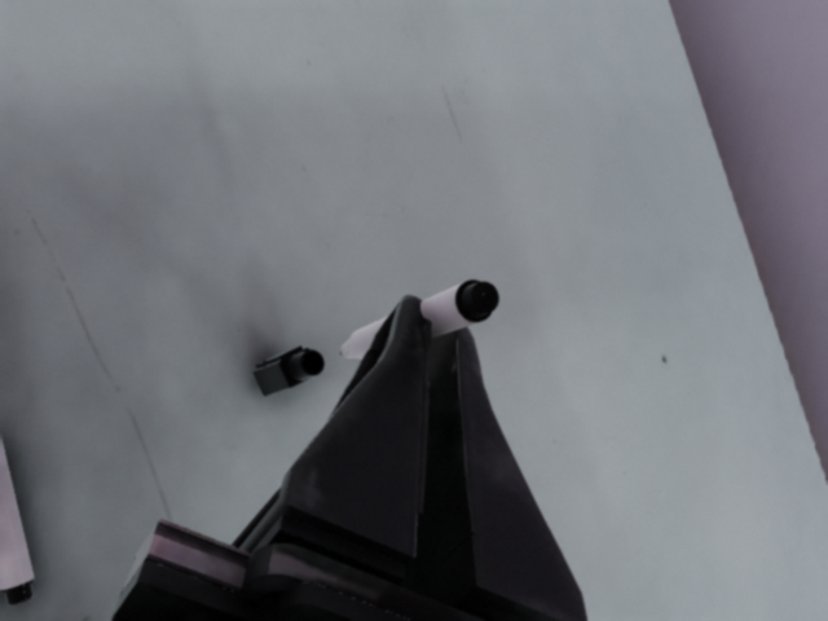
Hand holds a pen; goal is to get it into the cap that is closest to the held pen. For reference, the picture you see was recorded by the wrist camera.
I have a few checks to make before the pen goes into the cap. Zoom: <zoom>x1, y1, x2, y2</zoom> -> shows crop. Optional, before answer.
<zoom>250, 230, 440, 420</zoom>
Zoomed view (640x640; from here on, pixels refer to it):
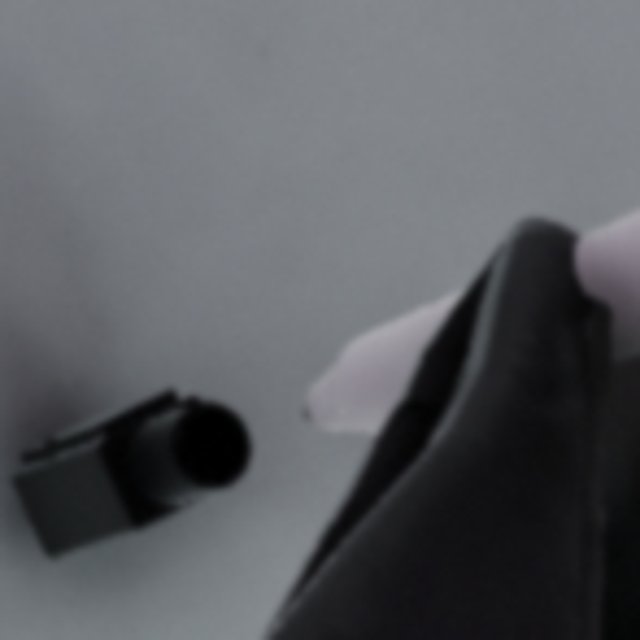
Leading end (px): (312, 411)
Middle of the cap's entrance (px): (212, 445)
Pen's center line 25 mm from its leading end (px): (410, 373)
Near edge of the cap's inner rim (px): (182, 456)
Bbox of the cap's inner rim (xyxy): [179, 409, 244, 481]
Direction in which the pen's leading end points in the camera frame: [-0.42, 0.18, 0.89]
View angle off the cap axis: 29°
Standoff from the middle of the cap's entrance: 26.5 mm
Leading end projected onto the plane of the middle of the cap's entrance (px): (184, 458)
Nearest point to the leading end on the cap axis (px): (341, 397)
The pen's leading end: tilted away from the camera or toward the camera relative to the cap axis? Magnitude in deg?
11° away
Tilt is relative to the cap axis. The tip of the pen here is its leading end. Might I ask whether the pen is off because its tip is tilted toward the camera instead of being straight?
No
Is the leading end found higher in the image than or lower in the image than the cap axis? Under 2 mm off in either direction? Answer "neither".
neither
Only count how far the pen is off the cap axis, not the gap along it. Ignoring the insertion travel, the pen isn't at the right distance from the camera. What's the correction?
Move it farther from the camera.
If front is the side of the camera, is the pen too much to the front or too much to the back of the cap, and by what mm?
Too much to the front, 3.6 mm.
